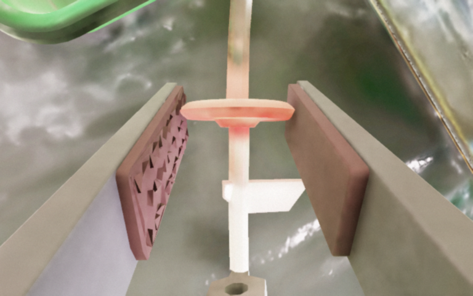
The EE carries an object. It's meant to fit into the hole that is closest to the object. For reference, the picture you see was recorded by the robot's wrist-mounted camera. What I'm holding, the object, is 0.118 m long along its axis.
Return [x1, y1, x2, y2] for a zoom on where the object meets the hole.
[150, 146, 300, 296]
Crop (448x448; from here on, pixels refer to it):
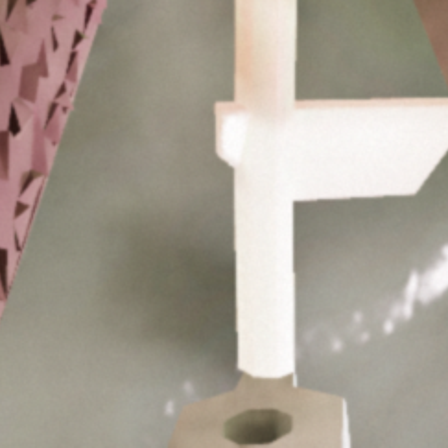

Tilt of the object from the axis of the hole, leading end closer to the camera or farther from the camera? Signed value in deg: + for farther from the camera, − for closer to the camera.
4

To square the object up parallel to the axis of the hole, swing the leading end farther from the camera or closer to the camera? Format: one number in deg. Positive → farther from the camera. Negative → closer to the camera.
-4

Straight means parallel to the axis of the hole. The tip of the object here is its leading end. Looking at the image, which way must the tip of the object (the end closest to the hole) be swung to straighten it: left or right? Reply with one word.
right

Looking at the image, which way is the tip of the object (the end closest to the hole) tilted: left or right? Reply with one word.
left
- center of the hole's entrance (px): (257, 426)
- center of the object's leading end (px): (265, 365)
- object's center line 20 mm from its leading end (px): (267, 195)
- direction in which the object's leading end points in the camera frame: [-0.01, 1.00, 0.06]
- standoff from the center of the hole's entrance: 7 mm
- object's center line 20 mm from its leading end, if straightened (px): (247, 193)
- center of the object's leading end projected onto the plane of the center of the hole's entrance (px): (272, 424)
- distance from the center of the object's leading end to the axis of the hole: 2 mm
